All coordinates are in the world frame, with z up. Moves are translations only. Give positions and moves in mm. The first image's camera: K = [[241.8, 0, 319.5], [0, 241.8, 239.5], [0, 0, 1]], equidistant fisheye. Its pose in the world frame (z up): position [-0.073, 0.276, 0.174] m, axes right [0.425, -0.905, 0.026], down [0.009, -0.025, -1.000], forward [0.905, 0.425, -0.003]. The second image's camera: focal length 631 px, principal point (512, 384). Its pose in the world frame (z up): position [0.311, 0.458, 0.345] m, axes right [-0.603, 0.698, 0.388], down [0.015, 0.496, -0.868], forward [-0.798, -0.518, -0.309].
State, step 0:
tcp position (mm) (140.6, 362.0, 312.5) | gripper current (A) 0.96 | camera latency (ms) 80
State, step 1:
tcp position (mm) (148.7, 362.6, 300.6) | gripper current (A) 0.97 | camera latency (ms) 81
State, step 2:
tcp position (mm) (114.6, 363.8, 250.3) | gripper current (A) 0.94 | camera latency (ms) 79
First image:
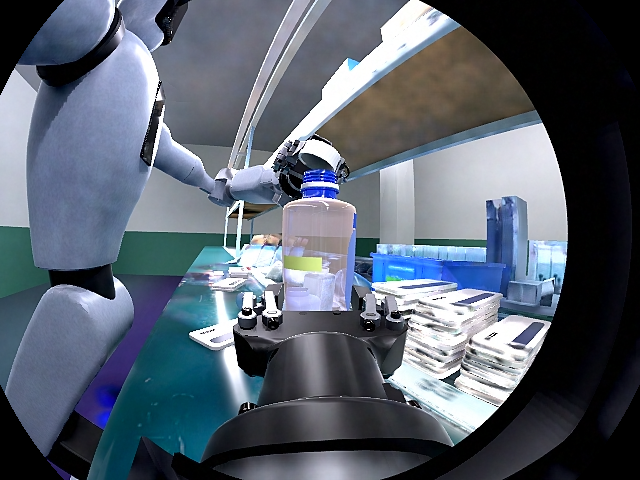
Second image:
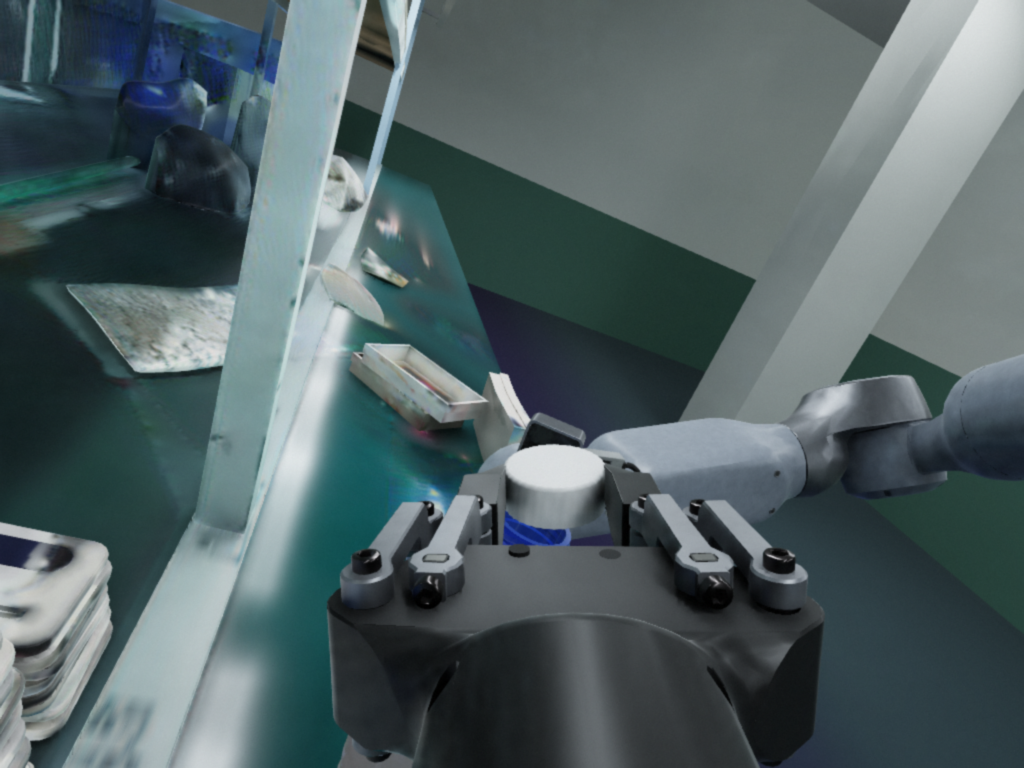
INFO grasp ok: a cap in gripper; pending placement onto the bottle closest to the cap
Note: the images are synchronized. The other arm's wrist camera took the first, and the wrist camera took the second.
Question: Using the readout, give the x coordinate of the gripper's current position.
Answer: 114.6 mm
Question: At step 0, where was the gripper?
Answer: (140.6, 362.0, 312.5)
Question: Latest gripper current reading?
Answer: 0.94 A
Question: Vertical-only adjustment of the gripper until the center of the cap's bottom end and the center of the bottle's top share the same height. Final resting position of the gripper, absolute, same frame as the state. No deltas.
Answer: (114.6, 363.8, 242.2)
